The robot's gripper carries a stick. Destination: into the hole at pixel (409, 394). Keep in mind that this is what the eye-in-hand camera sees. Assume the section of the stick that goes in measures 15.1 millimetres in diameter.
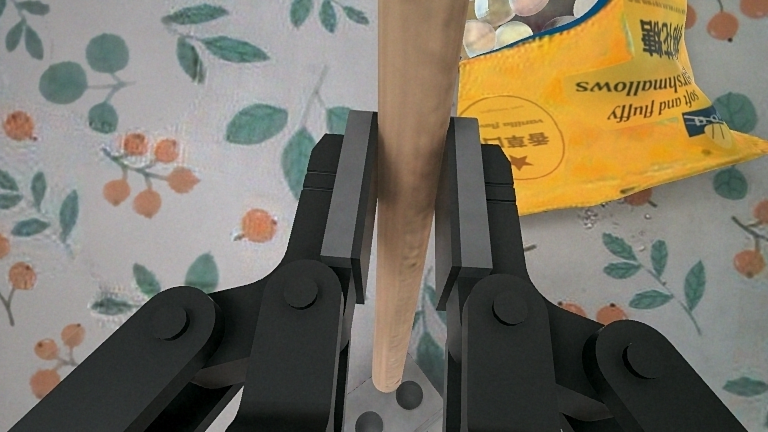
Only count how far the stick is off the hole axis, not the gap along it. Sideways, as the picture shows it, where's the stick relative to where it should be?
Too far left
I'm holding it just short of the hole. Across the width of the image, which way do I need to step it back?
To the right.
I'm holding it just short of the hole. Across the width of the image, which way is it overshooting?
To the left.
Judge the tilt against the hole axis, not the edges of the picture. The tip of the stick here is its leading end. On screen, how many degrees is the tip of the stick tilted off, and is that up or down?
3.9°, down
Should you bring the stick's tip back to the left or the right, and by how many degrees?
The right, 6.7°
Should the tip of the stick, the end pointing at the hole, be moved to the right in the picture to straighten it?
Yes
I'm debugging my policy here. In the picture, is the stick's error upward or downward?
Upward
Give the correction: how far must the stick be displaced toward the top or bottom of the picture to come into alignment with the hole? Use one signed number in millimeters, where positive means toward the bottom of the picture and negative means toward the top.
+1.4 mm
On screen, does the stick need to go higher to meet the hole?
No
